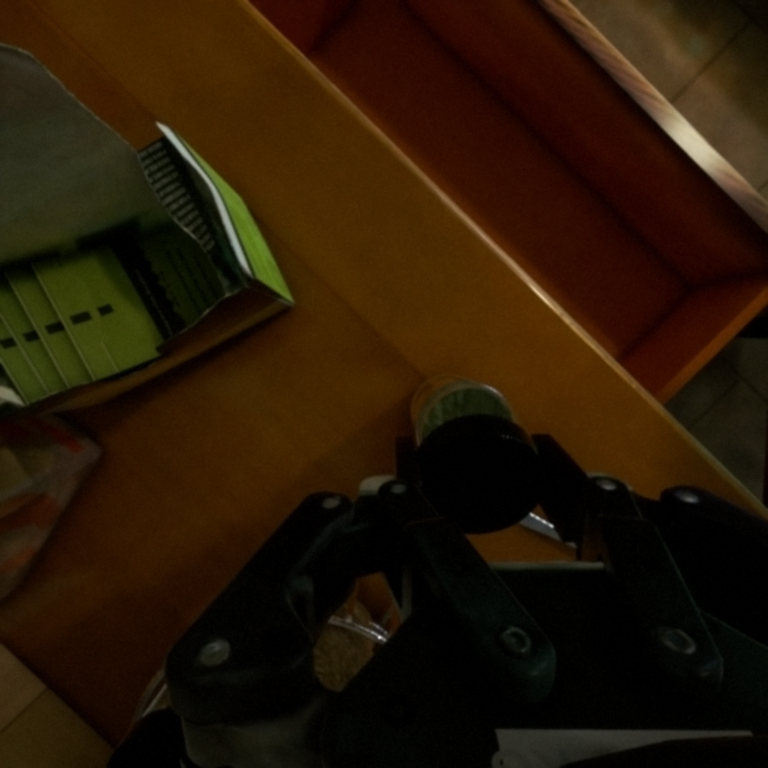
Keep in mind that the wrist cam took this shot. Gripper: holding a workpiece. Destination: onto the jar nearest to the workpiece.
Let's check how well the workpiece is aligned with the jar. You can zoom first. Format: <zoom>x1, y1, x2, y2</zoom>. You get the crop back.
<zoom>370, 360, 590, 580</zoom>
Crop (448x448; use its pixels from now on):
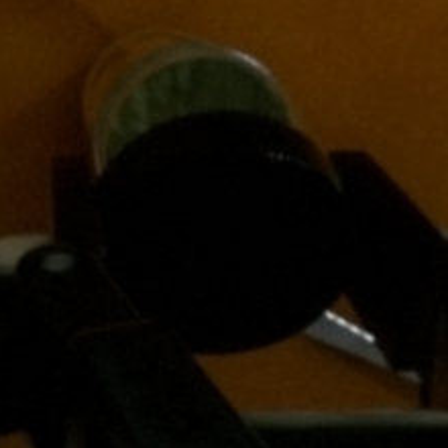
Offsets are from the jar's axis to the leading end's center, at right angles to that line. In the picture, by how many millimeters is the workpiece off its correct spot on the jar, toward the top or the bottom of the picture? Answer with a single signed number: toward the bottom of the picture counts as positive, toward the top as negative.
+8.3 mm
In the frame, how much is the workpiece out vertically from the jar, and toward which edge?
8.3 mm, toward the bottom edge
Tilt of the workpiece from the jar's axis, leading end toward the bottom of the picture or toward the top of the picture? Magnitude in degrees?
Up, 25°
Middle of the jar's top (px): [200, 148]
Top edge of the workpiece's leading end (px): [225, 109]
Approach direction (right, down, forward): [0.03, -0.06, 1.00]
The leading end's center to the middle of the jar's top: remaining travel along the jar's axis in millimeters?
Unclear from nearly end-on: roughly 14 to 34 mm. A look from the side would help.
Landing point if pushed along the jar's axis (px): [193, 188]
